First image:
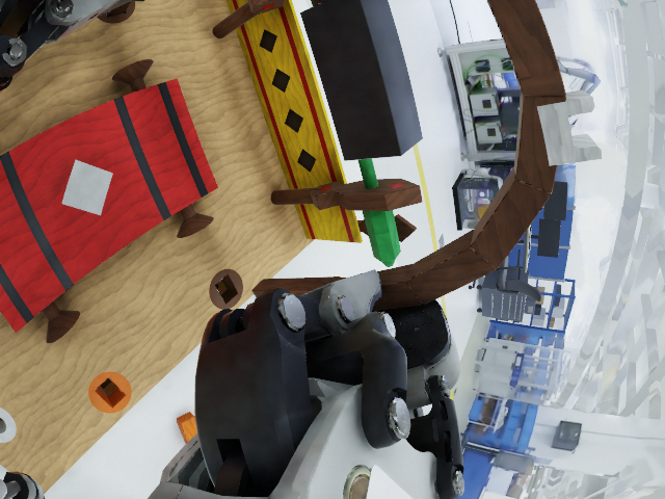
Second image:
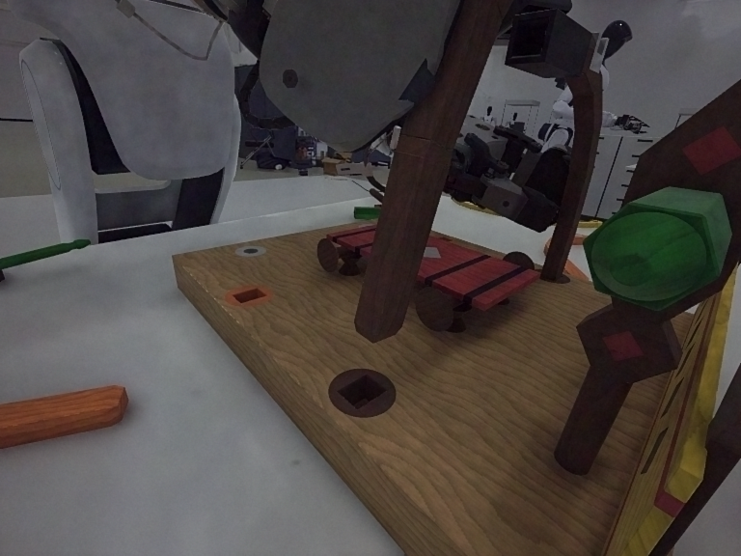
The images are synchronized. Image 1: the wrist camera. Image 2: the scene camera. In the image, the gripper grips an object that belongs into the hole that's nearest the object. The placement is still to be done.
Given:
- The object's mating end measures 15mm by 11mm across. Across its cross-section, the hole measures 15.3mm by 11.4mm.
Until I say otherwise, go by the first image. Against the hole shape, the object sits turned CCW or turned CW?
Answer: CCW
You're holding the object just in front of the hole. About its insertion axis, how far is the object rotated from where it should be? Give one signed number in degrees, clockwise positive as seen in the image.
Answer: -4°
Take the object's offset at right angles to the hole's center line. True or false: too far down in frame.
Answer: False
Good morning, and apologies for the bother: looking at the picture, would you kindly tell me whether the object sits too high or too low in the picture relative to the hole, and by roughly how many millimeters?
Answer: Too high, by 4 mm
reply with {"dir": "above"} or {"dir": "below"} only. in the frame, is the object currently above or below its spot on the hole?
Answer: {"dir": "above"}
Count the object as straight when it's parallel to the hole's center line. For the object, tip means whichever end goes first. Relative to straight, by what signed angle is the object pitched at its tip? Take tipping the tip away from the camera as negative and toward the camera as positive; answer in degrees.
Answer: -5°
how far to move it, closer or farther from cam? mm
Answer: closer, 4 mm
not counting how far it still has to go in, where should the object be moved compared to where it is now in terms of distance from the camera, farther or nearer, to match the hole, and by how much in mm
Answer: nearer, 4 mm
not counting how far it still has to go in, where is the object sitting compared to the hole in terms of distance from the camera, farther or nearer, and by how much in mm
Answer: farther, 4 mm
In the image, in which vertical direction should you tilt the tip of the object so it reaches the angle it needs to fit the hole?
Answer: Up
